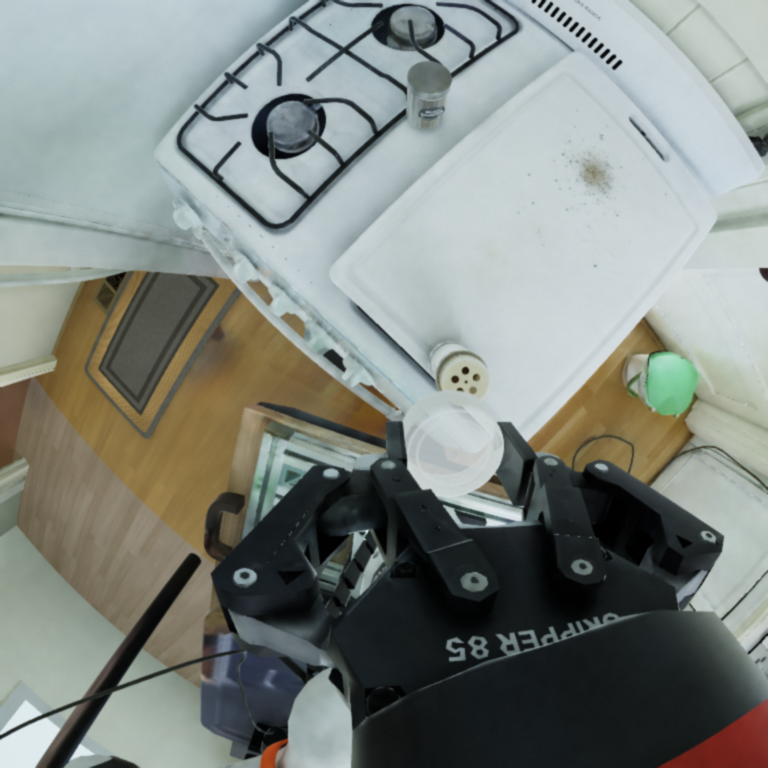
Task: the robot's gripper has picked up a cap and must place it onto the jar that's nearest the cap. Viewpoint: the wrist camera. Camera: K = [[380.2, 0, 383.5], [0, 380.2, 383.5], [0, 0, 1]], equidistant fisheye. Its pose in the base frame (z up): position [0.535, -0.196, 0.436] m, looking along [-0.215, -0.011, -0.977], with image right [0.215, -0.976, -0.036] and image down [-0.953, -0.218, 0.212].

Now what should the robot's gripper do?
Tilt the cap's tail end 3° left and 6° toward the top of the picture, pivoting on its leading end. Move the cap 30.4 mm right and 0.9 mm toward the bottom of the picture. Then push it straight on.
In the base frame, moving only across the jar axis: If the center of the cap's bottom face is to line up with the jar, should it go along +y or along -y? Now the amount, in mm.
-y, 29.9 mm
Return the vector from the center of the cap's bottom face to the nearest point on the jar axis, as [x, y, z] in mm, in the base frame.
[5.7, -29.9, 0.0]
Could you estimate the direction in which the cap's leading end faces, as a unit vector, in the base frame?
[0.08, 0.07, -0.99]
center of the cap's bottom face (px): (447, 435)
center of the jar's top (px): (466, 382)
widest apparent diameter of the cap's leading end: 96 px
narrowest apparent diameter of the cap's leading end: 84 px
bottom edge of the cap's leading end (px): (443, 476)
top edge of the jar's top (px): (467, 356)
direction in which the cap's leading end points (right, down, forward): [-0.01, -0.31, 0.95]
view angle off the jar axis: 16°
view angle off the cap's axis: 28°
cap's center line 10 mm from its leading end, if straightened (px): (449, 443)
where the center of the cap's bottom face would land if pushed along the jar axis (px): (427, 380)
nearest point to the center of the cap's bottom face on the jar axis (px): (510, 436)
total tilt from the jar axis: 6°
